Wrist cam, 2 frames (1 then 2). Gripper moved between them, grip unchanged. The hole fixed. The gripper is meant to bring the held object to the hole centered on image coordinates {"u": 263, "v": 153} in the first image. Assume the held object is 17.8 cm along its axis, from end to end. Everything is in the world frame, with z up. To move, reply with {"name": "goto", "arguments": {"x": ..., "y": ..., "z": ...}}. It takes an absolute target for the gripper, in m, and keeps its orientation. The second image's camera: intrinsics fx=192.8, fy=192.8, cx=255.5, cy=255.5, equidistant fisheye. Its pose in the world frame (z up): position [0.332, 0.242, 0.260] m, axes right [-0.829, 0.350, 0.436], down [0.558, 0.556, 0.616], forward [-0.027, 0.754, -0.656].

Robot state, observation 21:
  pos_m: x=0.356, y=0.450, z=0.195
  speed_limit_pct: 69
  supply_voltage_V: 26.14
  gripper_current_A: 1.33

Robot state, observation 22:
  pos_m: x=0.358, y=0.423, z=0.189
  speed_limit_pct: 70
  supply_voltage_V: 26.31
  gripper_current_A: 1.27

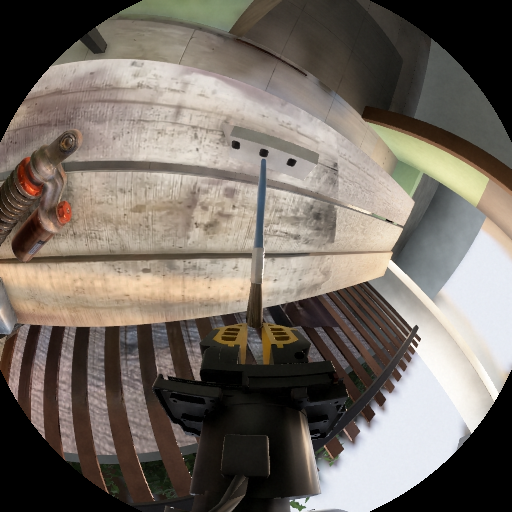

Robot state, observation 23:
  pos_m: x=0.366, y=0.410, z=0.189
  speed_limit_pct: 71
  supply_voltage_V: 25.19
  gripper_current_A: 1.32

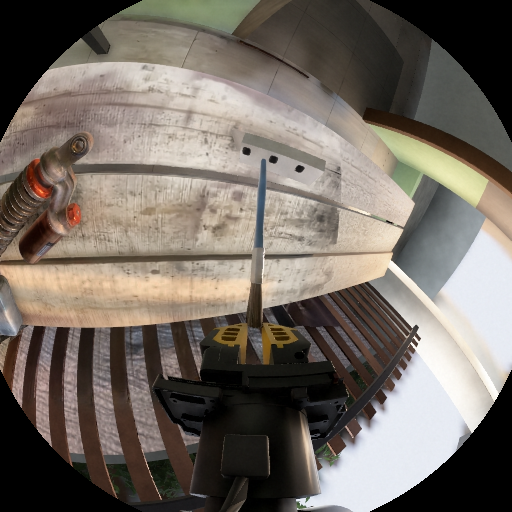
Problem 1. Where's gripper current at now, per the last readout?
1.32 A

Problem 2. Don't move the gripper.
{"name": "goto", "arguments": {"x": 0.366, "y": 0.410, "z": 0.189}}

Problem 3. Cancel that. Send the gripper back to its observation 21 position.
{"name": "goto", "arguments": {"x": 0.356, "y": 0.450, "z": 0.195}}
